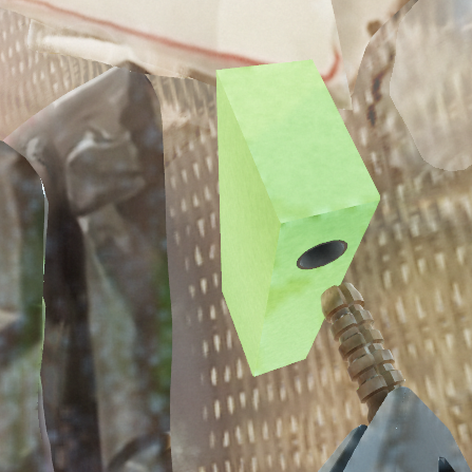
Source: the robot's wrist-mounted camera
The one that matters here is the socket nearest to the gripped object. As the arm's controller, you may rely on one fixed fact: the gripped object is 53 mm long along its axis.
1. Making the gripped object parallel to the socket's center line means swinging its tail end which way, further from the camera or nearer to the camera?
Further
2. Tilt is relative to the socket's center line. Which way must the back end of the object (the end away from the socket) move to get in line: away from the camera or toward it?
Away from the camera
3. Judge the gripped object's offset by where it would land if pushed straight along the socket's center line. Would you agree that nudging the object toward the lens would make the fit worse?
No
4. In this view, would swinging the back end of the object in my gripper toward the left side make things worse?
No
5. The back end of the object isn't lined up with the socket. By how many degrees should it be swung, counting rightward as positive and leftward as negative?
-2°
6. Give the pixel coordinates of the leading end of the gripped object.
(335, 291)
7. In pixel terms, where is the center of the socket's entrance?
(322, 255)
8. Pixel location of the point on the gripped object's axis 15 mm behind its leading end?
(365, 353)
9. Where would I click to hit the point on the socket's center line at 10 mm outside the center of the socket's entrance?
(340, 297)
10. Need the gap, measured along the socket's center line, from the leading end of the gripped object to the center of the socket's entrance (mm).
7.4
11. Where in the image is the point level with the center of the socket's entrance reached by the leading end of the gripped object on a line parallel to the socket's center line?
(322, 261)
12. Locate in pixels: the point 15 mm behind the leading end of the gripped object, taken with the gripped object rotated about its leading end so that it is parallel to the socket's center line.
(363, 355)
